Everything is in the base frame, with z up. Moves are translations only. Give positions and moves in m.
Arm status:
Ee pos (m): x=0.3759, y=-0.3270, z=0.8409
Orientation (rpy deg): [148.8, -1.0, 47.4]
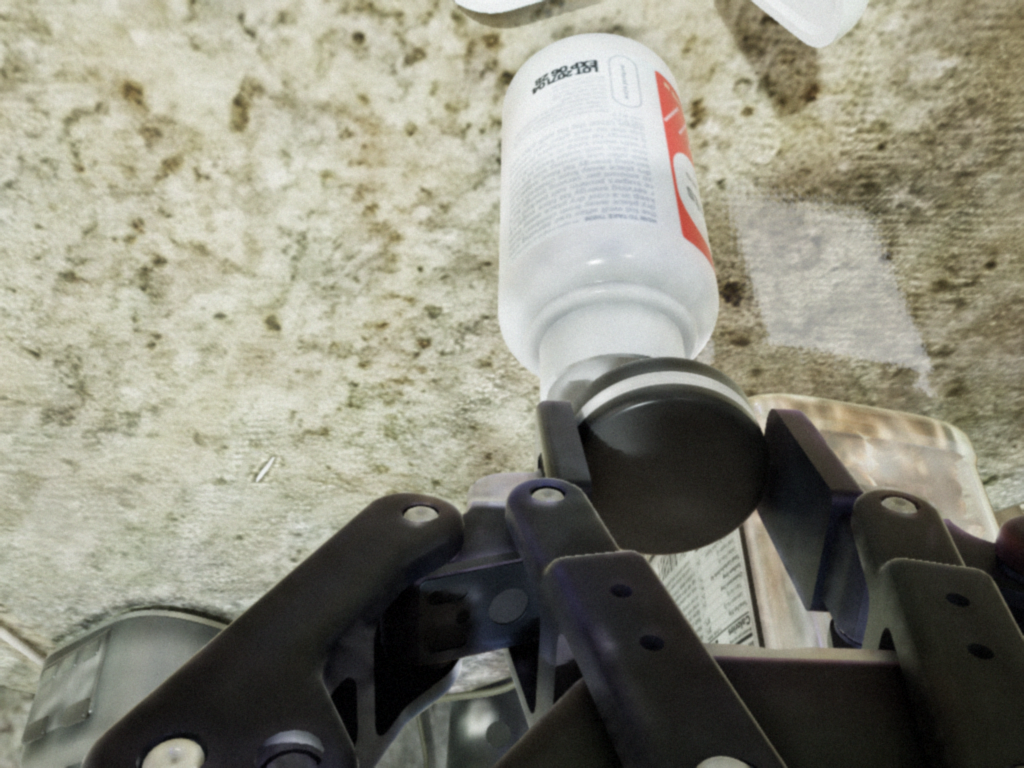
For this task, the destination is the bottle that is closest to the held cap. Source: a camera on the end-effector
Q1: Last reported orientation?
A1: [148.8, -1.0, 47.4]
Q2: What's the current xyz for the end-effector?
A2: x=0.3759, y=-0.3270, z=0.8409
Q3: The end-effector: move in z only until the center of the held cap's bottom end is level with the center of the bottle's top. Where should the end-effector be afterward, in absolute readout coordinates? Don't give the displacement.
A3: x=0.3759, y=-0.3270, z=0.8316
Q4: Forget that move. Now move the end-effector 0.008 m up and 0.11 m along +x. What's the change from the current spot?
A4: x=0.1100, y=0.0000, z=0.0080
